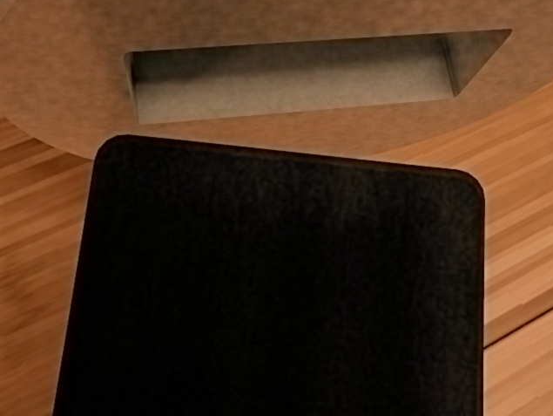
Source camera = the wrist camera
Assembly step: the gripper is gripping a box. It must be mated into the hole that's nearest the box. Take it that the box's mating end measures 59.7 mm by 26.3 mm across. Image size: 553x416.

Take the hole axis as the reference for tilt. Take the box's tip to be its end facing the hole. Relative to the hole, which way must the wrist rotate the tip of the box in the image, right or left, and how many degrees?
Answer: Left, 13 degrees
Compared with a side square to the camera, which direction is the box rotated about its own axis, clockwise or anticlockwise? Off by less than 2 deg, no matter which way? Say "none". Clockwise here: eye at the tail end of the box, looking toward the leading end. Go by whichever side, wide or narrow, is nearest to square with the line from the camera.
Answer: none
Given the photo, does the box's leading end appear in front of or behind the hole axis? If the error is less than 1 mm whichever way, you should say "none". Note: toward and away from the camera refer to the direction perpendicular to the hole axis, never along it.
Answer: Behind
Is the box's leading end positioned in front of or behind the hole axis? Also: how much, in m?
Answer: 0.0043 m behind
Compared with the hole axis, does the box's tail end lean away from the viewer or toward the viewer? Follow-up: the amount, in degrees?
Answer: 1 deg away
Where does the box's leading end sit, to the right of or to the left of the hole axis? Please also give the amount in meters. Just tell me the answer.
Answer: 0.0069 m left
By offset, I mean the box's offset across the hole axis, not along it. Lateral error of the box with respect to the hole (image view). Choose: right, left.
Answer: Left
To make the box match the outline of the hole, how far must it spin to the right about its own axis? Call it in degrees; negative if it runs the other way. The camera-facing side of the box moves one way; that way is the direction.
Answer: 5
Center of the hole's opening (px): [316, 79]
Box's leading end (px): [290, 168]
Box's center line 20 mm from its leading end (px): [280, 287]
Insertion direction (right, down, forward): [-0.17, -0.94, 0.29]
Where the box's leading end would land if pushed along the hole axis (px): [279, 95]
